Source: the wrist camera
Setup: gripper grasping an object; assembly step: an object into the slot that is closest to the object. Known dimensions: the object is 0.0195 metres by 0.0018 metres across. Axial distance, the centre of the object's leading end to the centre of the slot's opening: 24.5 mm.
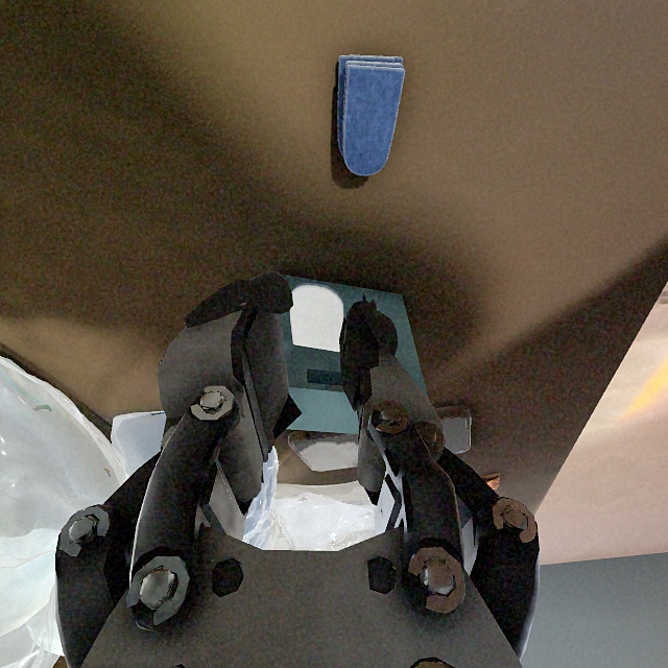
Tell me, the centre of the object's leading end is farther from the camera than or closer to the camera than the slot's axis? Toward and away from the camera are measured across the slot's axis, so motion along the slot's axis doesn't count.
closer
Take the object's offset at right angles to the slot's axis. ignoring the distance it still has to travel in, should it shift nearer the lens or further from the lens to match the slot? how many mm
further from the lens, 7.7 mm
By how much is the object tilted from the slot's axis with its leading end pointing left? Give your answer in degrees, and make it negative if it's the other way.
-10
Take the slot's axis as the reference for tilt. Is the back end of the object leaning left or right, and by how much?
Left, 10°
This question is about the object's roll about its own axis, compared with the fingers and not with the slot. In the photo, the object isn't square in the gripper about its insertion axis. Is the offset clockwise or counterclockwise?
Clockwise
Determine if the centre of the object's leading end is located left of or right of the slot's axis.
left
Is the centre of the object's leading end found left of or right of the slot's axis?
left
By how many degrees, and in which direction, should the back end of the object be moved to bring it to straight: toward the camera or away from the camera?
13°, away from the camera
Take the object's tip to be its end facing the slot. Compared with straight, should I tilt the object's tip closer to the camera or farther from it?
Closer to the camera.
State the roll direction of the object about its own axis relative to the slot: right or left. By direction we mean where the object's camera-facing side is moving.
left
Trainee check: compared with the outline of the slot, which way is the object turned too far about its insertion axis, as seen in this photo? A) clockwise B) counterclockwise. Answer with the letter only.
A
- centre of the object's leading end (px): (317, 346)
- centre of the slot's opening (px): (334, 378)
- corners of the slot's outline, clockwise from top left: (306, 368), (359, 374), (361, 387), (307, 382)
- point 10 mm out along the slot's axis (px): (340, 365)
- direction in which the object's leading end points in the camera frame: [-0.02, 0.54, 0.84]
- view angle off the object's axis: 31 degrees
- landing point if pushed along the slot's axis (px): (305, 381)
